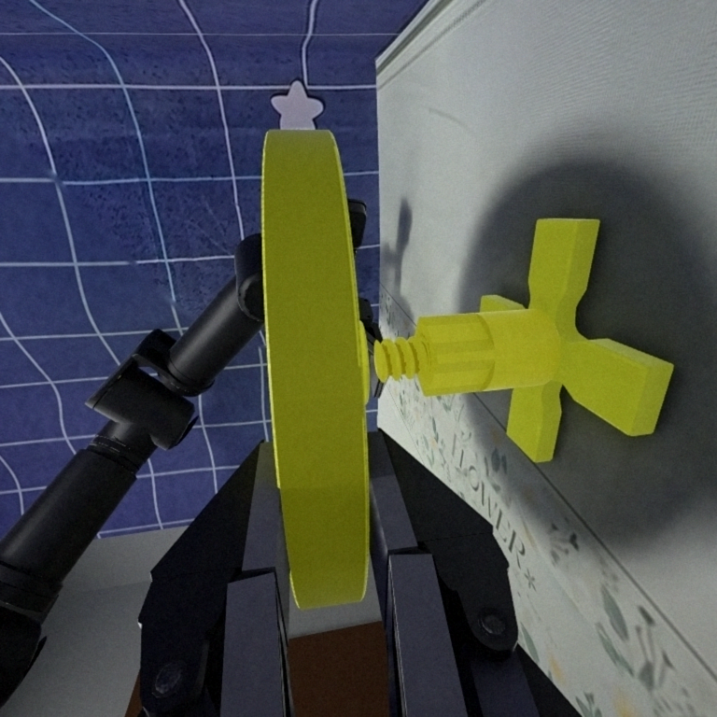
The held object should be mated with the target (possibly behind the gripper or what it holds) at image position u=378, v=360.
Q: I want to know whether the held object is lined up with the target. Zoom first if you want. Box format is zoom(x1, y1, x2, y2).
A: zoom(290, 310, 420, 440)
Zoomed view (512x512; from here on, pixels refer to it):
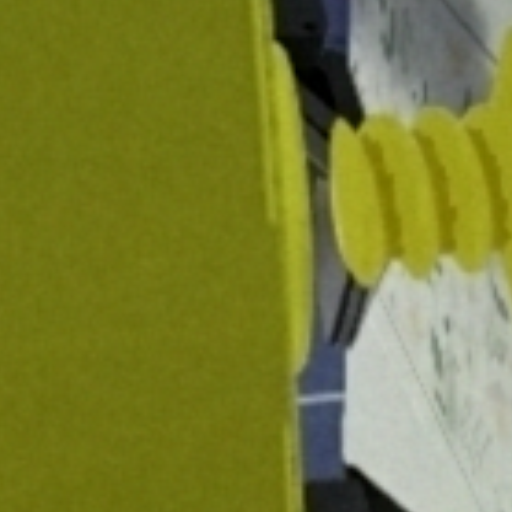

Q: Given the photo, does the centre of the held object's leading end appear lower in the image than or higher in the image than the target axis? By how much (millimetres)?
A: 0.2 mm lower

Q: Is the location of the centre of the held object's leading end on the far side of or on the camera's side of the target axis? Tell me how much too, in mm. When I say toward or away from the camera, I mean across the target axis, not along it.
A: Hard to tell from this view: somewhere between 9.0 mm to the camera's side and 1.0 mm to the far side. A closer look or another angle would help.

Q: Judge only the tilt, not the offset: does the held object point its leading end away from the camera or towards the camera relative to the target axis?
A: Towards

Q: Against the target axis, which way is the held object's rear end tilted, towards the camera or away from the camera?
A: Away
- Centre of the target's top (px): (346, 200)
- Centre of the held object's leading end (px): (285, 207)
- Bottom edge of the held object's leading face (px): (297, 374)
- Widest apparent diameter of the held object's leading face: 333 px
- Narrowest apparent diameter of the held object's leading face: 44 px
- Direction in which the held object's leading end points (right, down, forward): [0.99, -0.07, 0.12]
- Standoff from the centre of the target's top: 8.3 mm
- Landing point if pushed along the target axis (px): (351, 201)
